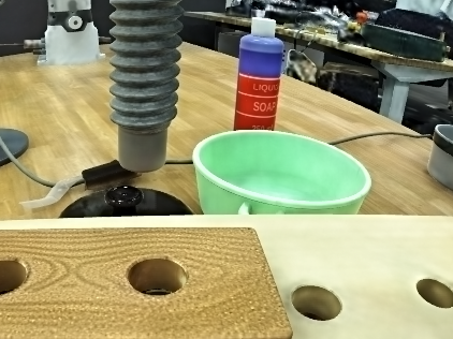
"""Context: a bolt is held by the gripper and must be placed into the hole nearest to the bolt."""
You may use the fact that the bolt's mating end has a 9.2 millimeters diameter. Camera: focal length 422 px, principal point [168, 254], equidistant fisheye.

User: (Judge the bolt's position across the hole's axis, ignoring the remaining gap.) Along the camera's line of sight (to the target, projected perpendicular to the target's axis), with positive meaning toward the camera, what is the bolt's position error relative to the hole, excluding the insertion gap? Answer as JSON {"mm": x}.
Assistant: {"mm": 4}
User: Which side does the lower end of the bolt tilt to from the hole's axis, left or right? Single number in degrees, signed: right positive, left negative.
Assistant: -2
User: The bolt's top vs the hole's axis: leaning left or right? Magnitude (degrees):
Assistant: right, 2°
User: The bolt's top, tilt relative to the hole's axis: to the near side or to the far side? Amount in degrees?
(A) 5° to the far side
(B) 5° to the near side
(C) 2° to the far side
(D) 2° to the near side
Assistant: B
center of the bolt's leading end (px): [142, 162]
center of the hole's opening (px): [157, 274]
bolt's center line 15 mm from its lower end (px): [144, 81]
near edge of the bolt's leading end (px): [141, 174]
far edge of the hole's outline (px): [156, 256]
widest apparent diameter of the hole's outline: 59 px
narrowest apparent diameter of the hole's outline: 37 px
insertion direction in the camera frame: [-0.02, 0.81, 0.59]
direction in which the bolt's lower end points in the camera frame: [-0.05, 0.76, 0.65]
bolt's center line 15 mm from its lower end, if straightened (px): [141, 79]
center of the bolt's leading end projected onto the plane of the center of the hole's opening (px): [144, 286]
